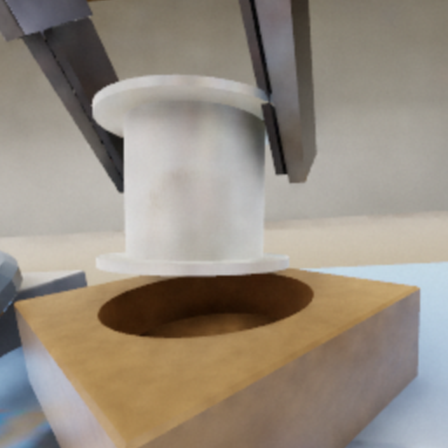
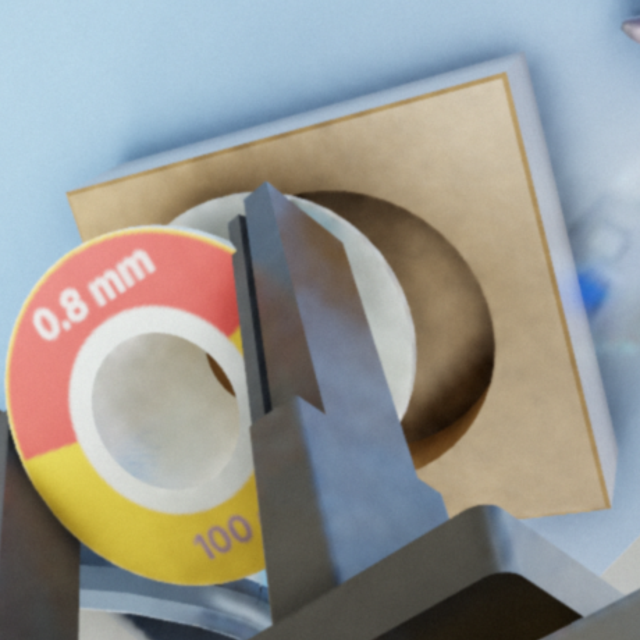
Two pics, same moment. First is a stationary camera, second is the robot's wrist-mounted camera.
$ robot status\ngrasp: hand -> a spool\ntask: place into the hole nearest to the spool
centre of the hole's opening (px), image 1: (208, 295)
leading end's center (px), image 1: (196, 264)
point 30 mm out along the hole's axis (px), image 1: (197, 169)
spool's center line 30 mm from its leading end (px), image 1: (196, 151)
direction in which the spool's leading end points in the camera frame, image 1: [-0.01, 1.00, 0.08]
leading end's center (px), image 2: (264, 346)
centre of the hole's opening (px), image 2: (336, 342)
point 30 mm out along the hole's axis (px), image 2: (284, 415)
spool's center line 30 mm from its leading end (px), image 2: (188, 396)
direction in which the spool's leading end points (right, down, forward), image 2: [0.40, -0.24, 0.88]
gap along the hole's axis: 6.2 mm
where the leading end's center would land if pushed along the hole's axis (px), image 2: (275, 333)
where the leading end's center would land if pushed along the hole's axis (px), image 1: (198, 285)
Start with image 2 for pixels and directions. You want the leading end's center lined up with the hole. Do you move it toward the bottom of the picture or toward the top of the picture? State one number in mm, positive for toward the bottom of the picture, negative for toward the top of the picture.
+0.2
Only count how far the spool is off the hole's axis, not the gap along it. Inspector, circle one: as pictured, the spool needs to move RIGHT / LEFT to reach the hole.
Right
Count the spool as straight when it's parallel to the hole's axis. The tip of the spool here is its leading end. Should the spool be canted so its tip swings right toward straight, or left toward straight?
Left
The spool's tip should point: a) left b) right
a
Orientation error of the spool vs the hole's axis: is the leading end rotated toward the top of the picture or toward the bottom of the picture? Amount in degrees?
down, 6.3 degrees
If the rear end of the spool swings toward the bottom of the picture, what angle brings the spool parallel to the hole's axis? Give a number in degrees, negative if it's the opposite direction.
+6.3
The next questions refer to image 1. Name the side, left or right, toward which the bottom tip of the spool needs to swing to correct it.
right
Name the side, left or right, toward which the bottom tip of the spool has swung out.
left
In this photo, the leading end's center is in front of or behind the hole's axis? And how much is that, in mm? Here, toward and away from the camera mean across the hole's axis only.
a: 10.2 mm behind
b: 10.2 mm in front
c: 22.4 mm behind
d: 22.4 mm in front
a
